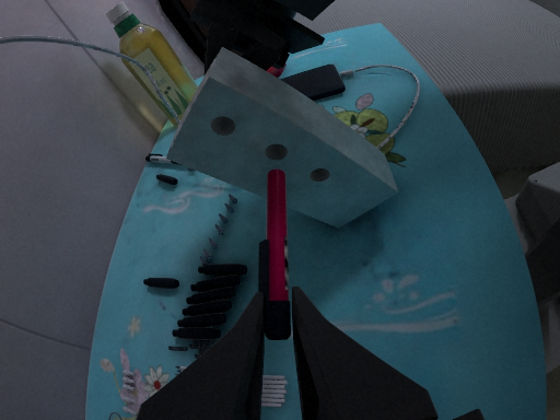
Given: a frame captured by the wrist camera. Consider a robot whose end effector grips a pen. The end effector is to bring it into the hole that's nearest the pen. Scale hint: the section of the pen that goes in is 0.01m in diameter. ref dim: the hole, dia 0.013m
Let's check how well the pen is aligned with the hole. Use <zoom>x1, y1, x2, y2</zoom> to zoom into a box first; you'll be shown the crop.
<zoom>210, 110, 350, 250</zoom>
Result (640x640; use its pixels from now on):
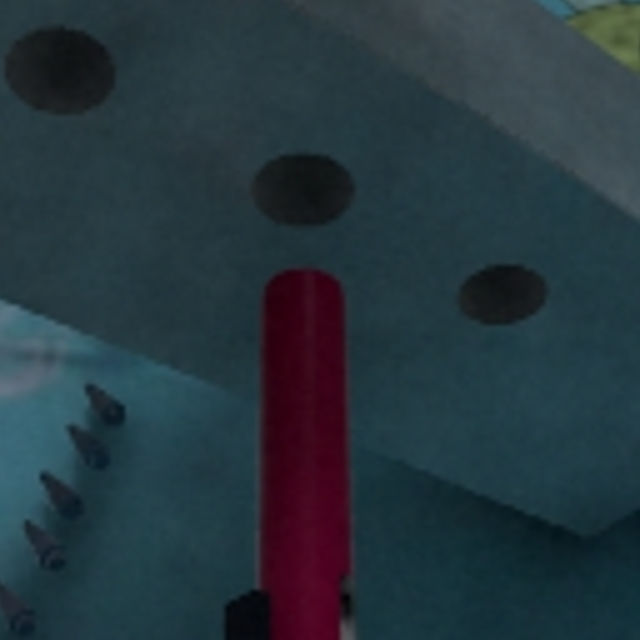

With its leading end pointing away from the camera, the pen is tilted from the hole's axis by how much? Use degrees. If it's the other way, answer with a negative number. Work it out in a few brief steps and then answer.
If it were straight, the pen would be seen about 48° from end-on
It's seen about 55° from end-on
Its tail end leans 55 - 48 = 7° away from the camera, so its leading end points towards the camera
Final answer: -7

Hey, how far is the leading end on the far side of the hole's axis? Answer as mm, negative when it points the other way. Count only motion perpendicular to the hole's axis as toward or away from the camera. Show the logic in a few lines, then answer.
Leading end at [303, 290], hole at [302, 191]
Gap along the axis ≈ 13.0 mm
Pushed straight in, it lands at [301, 213]
Its miss has a component of 22.4 px away from the camera
Scale that way ≈ 5.75 px/mm
Offset = 22.4 / 5.75 = 3.9 mm
Final answer: 3.9
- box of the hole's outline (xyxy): [251, 152, 354, 227]
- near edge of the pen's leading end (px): [302, 265]
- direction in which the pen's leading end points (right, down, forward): [-0.01, -0.89, 0.45]
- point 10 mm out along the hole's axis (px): [303, 249]
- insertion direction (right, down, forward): [-0.02, -0.83, 0.56]
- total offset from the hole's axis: 3.9 mm
